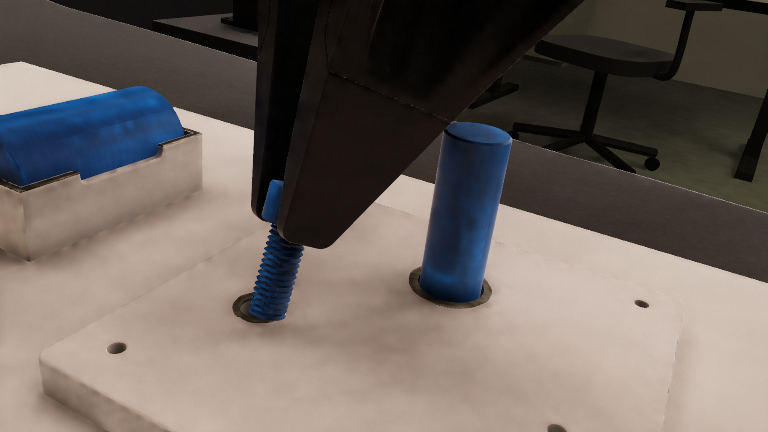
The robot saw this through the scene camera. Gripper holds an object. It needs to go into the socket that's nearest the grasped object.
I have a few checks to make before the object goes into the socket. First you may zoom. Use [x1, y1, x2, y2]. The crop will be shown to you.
[190, 230, 360, 400]
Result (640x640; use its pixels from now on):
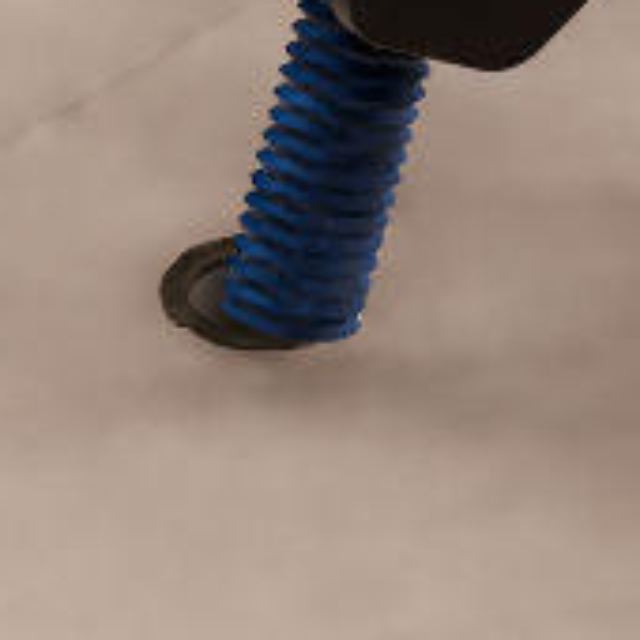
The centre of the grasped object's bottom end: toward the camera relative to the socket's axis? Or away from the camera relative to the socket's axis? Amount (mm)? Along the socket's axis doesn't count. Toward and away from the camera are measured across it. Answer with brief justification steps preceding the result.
Bottom at [287, 314], socket at [263, 290]
Gap along the axis ≈ 4.1 mm
Pushed straight in, it lands at [285, 372]
Its miss has a component of 82.3 px toward the camera
Scale that way ≈ 9.71 px/mm
Offset = 82.3 / 9.71 = 8.5 mm
=> 8.5 mm toward
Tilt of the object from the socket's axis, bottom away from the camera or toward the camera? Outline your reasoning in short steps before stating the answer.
If it were straight, the object would be seen about 56° from end-on
It's seen about 72° from end-on
Its upper end leans 72 - 56 = 16° away from the camera, so its bottom points toward the camera
=> Toward
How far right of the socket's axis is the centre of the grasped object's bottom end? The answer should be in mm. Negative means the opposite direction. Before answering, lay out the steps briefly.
Bottom at [287, 314], socket at [263, 290]
Gap along the axis ≈ 4.1 mm
Pushed straight in, it lands at [285, 372]
Its miss has a component of 25.0 px right
Scale that way ≈ 17.16 px/mm
Offset = 25.0 / 17.16 = 1.5 mm
=> 1.5
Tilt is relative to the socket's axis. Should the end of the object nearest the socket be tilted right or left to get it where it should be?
right
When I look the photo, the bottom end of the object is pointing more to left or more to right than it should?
left
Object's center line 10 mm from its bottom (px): [332, 148]
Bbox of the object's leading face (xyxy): [216, 286, 358, 342]
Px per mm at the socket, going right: 16.8
